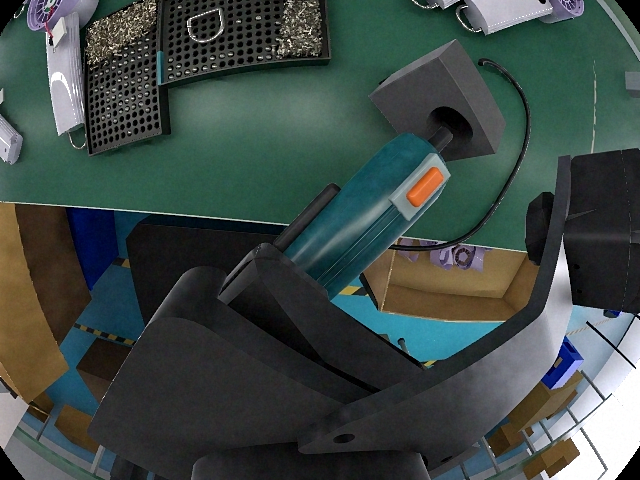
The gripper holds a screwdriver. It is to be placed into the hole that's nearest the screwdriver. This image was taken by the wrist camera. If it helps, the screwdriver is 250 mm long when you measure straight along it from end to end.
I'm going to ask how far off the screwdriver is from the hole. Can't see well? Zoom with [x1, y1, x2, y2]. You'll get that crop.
[280, 50, 500, 270]
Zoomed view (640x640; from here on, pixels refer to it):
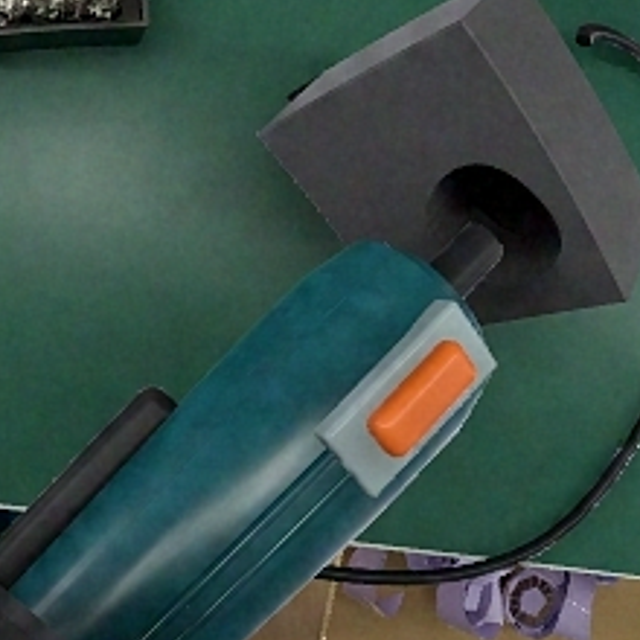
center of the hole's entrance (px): (491,228)
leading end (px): (485,240)
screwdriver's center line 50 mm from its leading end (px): (312,420)
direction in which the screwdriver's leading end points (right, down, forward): [0.70, -0.71, -0.12]
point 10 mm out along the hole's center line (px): (474,256)
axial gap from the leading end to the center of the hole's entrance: 4.9 mm
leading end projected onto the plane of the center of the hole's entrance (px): (493,226)

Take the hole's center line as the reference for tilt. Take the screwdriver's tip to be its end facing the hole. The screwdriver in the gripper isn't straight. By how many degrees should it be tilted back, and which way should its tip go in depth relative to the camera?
19.2°, tip away from the camera

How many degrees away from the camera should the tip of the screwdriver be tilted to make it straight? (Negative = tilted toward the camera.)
19.2°

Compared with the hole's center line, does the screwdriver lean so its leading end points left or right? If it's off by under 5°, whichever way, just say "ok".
right

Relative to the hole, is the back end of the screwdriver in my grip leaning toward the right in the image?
No
